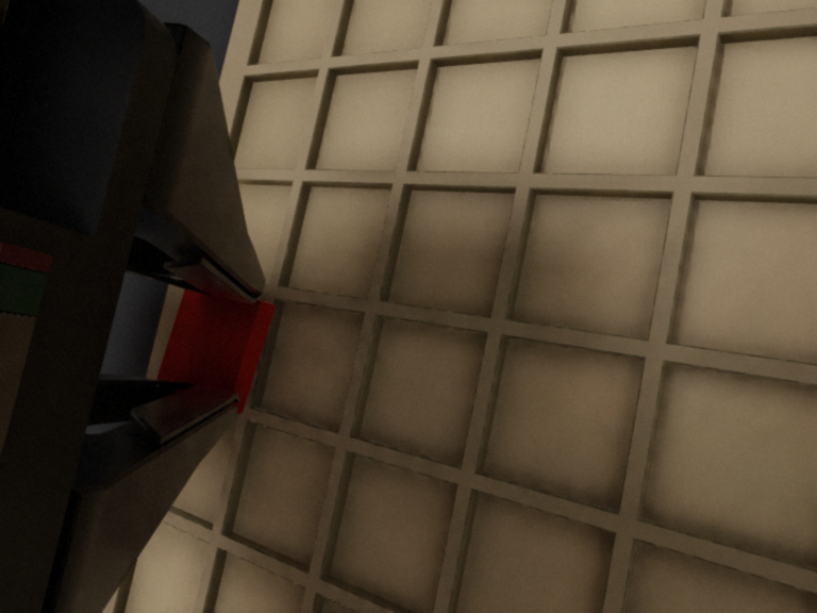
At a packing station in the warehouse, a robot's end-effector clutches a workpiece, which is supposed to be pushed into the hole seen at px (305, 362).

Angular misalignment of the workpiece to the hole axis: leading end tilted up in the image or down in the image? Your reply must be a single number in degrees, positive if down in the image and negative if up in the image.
-0.6
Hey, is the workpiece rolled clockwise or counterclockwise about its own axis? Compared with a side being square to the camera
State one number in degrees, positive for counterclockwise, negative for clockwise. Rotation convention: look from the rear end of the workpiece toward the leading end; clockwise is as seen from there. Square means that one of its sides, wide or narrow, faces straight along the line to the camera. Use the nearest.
-8.5
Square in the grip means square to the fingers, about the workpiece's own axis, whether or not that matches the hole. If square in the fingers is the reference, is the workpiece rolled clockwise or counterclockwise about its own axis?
clockwise
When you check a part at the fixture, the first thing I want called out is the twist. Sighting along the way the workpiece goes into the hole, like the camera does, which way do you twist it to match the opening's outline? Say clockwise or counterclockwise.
counterclockwise
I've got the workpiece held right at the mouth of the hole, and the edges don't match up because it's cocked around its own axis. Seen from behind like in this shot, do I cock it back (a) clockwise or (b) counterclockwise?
b
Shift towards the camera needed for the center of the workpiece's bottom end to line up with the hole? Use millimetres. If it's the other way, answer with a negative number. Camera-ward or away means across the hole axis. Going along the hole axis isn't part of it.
16.7
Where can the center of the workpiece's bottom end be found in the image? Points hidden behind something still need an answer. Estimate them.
(222, 345)
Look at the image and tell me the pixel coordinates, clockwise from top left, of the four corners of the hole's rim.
(275, 298), (364, 313), (338, 433), (250, 407)
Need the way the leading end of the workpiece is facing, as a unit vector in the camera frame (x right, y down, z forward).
[0.51, 0.18, 0.84]
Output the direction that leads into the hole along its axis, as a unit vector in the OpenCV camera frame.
[0.50, 0.19, 0.85]
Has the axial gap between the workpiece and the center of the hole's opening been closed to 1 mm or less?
no
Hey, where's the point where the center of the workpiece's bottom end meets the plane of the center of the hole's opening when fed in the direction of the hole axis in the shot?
(252, 350)
